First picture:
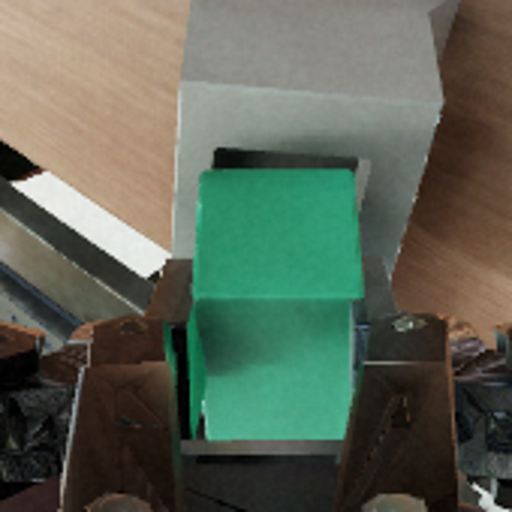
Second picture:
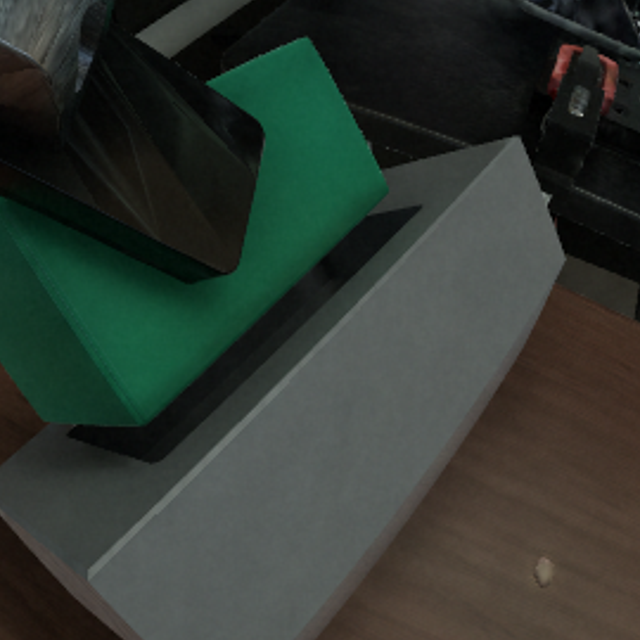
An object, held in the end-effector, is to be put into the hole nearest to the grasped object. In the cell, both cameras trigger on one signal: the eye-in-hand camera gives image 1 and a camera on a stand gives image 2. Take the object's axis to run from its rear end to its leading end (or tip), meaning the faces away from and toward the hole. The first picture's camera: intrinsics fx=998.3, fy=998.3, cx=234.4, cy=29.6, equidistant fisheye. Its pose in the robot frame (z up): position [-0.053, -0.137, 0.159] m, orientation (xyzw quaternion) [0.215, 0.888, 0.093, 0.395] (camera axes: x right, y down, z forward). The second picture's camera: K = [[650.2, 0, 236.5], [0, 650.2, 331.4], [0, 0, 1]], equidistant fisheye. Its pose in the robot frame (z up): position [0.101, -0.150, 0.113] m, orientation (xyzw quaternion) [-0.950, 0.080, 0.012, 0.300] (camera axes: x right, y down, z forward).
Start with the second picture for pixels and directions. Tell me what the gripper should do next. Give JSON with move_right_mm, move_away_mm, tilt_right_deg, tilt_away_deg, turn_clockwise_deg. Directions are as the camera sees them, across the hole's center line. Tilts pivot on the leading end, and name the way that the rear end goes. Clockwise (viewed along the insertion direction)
{"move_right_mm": 1.5, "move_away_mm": 0.9, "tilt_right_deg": -1, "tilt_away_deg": -1, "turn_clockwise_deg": 6}
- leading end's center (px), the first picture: x=276, y=266
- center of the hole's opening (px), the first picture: x=275, y=255
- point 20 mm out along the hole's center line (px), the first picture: x=274, y=335
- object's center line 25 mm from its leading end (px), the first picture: x=275, y=371
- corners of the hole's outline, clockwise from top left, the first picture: x=213, y=146, x=372, y=159, x=325, y=341, x=196, y=331
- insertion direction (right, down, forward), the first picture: [0.04, -0.62, 0.78]
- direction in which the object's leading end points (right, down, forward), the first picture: [0.03, -0.64, 0.77]
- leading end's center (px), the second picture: x=230, y=299
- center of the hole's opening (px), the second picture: x=251, y=315
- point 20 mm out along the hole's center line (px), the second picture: x=183, y=201
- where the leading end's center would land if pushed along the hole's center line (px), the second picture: x=243, y=322
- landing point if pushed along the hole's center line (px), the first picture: x=276, y=250
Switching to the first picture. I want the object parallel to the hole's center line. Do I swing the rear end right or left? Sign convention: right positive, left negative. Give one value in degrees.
-0.7
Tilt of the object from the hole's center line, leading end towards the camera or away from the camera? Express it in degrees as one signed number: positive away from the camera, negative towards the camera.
-1.2
